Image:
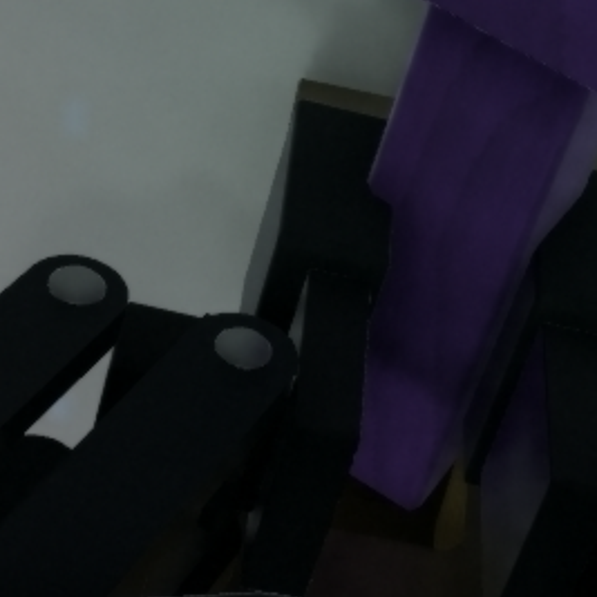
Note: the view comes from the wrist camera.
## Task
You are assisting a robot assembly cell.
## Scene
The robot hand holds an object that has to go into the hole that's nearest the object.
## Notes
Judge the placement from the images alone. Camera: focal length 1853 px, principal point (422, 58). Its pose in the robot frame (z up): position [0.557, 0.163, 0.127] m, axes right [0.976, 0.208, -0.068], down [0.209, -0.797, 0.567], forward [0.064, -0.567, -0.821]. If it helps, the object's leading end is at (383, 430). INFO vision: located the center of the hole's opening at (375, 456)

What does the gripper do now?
Swing the object's rear end 3.6° to the left, pivoting on its leading end. Twist it 24.4° anticlockwise, as seen from its rear end. Then guide it straight in.

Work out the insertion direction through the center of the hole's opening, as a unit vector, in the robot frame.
[0.00, -1.00, 0.00]

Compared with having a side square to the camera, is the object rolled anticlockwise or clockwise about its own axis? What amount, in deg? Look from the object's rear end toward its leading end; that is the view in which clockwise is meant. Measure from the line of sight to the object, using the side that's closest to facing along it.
13.7° clockwise

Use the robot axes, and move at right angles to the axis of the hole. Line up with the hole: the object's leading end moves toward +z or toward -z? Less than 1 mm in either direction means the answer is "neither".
neither

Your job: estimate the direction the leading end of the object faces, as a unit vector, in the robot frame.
[-0.06, -1.00, 0.00]

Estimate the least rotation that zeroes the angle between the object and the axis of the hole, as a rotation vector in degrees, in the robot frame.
[0, 0, 4]

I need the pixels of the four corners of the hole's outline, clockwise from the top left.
(295, 367), (471, 402), (462, 553), (269, 516)

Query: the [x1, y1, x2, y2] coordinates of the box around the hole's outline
[269, 367, 471, 553]

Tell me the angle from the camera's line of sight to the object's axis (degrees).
44.8

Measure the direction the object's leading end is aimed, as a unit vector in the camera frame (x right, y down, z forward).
[-0.27, 0.78, 0.56]

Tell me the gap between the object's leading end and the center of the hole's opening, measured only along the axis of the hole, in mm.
2.7

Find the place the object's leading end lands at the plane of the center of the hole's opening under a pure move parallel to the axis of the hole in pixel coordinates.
(377, 454)
